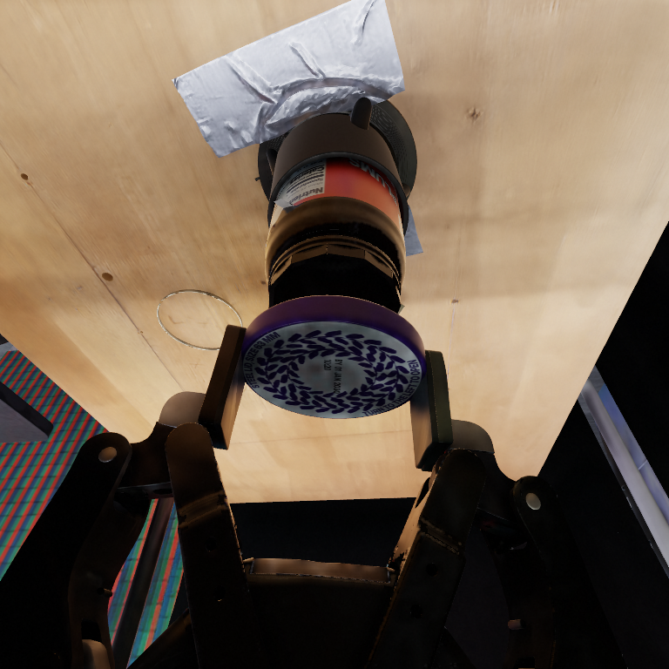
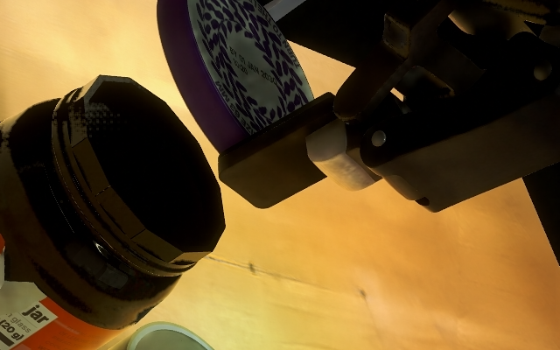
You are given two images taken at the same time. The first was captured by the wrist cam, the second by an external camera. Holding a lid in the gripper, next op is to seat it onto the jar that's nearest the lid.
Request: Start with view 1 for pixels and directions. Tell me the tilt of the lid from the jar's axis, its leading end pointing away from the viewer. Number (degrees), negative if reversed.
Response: -6

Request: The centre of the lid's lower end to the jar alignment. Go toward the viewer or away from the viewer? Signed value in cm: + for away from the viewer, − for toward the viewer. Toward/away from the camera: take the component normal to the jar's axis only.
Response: 1.0

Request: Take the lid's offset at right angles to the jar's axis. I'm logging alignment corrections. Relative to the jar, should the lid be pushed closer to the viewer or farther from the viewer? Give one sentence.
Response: It should be pushed farther from the viewer.

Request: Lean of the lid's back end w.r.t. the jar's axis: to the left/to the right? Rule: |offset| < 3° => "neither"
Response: neither

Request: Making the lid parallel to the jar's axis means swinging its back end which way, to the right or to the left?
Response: right
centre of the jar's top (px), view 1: (334, 308)
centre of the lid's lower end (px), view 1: (333, 355)
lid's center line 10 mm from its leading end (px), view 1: (331, 378)
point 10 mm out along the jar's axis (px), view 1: (333, 324)
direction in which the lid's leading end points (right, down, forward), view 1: [0.06, -0.79, 0.60]
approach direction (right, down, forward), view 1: [0.02, -0.73, 0.68]
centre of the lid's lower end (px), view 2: (226, 84)
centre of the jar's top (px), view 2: (155, 162)
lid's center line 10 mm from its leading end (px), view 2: (256, 68)
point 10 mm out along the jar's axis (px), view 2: (181, 144)
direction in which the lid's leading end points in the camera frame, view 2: [-0.82, 0.43, 0.37]
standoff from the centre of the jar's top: 3.6 cm
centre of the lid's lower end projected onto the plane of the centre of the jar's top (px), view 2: (132, 149)
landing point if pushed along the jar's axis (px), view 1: (335, 291)

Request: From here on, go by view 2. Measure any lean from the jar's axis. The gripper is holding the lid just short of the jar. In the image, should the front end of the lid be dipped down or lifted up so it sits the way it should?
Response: down

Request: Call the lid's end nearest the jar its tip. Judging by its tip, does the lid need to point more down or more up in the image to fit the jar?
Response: down
